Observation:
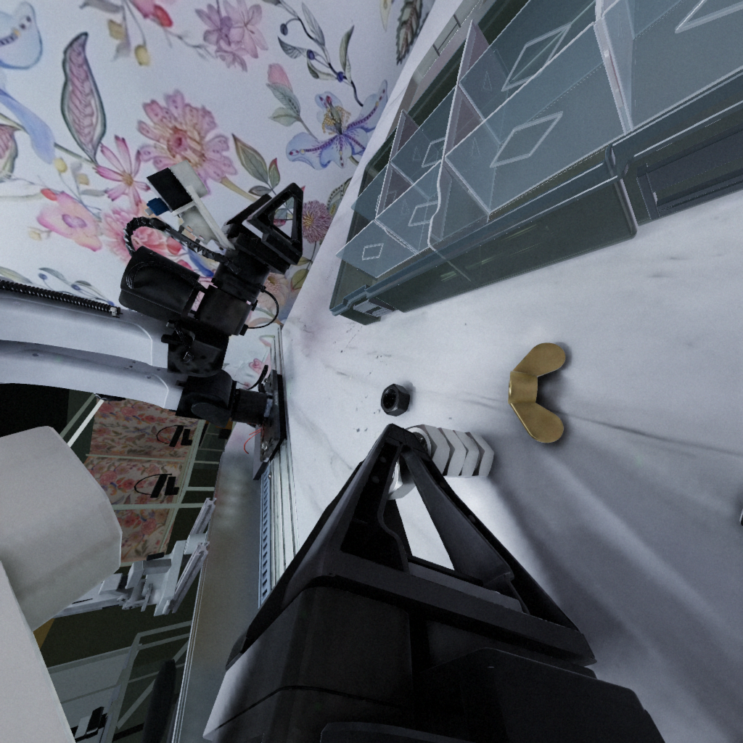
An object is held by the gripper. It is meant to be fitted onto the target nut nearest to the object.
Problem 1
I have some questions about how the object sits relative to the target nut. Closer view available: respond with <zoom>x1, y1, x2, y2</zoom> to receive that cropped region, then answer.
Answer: <zoom>310, 410, 470, 570</zoom>
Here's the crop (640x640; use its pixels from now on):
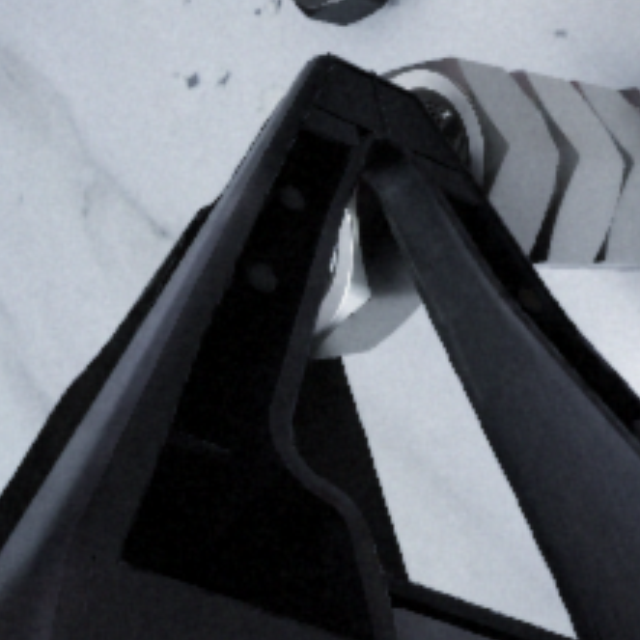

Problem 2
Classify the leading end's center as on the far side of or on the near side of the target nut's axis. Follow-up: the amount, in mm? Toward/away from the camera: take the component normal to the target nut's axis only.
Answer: Far side, 5.8 mm

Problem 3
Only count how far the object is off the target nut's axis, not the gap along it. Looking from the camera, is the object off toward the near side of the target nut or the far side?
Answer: Far side

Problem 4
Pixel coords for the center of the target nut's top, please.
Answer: (412, 157)

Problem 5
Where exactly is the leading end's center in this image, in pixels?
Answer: (364, 230)

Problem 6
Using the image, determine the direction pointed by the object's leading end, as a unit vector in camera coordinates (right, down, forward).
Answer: [0.80, 0.18, 0.57]

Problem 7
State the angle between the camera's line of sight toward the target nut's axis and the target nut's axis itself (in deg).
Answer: 44°

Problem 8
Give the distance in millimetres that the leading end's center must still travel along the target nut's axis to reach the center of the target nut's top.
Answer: 1.9 mm

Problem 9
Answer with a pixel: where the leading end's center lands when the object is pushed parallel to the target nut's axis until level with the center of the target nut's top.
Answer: (375, 231)
